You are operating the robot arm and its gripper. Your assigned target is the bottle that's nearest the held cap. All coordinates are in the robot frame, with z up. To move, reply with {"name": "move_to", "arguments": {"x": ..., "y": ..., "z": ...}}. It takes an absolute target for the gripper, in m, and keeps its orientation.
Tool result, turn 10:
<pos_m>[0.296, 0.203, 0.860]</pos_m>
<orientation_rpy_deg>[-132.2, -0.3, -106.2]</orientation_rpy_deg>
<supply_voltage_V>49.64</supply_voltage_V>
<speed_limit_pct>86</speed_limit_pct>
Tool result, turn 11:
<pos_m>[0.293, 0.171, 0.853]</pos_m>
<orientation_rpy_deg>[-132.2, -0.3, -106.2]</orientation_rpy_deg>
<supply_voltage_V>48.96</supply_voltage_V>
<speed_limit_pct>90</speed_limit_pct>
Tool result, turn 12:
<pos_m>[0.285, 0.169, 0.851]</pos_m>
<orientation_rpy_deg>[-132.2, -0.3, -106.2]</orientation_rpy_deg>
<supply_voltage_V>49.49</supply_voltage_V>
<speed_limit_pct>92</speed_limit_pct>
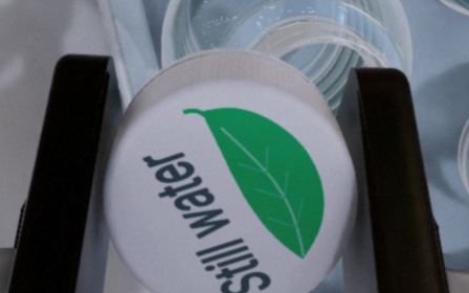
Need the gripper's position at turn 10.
[0.296, 0.203, 0.860]
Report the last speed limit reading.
92%
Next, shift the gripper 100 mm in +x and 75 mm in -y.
{"name": "move_to", "arguments": {"x": 0.385, "y": 0.094, "z": 0.851}}
